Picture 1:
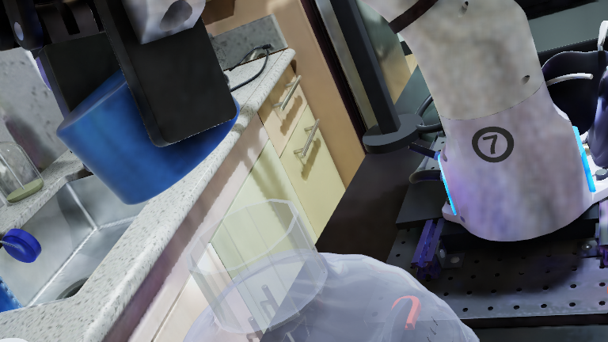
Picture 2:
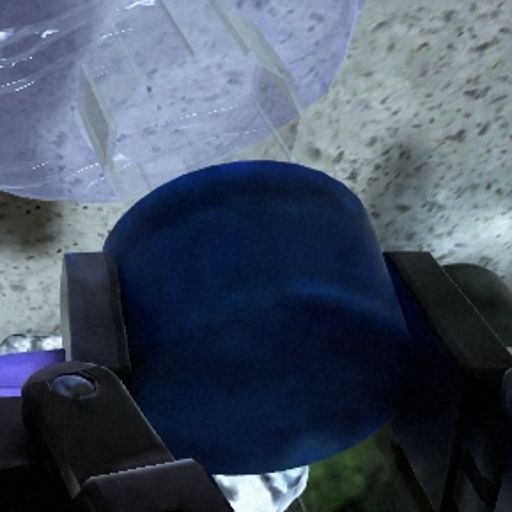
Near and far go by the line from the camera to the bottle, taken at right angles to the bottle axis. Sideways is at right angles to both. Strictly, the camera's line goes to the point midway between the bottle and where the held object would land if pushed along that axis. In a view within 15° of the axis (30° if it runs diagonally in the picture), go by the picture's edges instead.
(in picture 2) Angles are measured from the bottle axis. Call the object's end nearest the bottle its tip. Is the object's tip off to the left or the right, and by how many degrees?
The right, 11.8°
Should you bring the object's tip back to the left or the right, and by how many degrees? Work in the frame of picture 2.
The left, 11.8°
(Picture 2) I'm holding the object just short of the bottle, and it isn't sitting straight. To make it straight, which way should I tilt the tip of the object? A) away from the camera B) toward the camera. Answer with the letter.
A
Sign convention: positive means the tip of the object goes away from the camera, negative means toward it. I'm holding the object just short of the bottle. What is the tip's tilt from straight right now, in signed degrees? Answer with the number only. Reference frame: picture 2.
-5.7
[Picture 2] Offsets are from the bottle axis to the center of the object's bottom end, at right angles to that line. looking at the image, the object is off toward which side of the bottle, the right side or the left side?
the left side
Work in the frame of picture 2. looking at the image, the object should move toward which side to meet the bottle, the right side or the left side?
the right side
